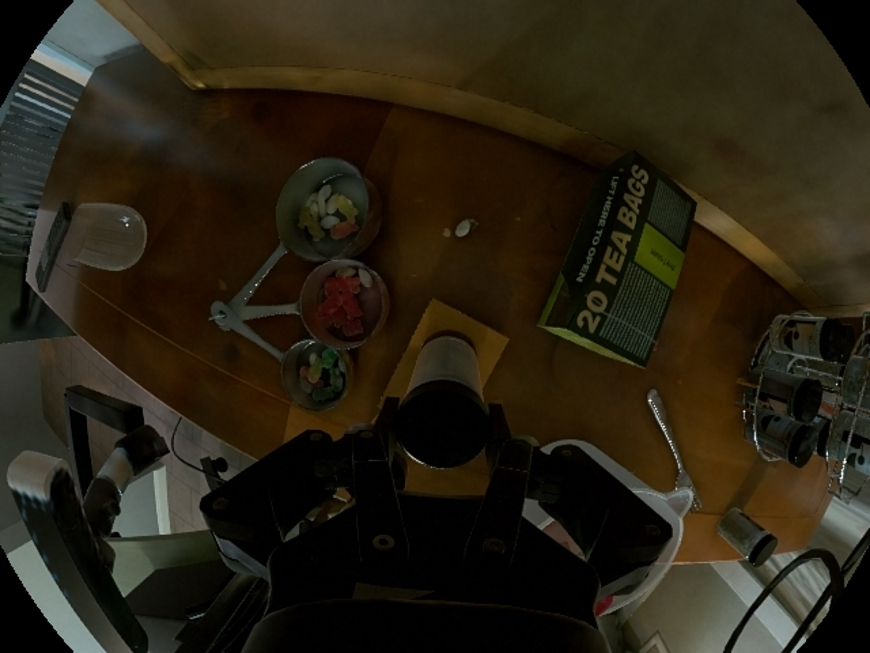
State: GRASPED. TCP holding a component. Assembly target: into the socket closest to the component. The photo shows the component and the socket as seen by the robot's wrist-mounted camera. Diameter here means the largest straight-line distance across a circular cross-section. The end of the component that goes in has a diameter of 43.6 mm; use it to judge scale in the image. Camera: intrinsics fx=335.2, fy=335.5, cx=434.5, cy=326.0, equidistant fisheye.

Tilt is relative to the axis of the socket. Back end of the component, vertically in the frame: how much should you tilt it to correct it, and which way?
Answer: 11°, up
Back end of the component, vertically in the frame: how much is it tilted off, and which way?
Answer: 11°, down
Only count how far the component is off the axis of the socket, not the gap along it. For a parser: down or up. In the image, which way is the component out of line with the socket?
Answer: down
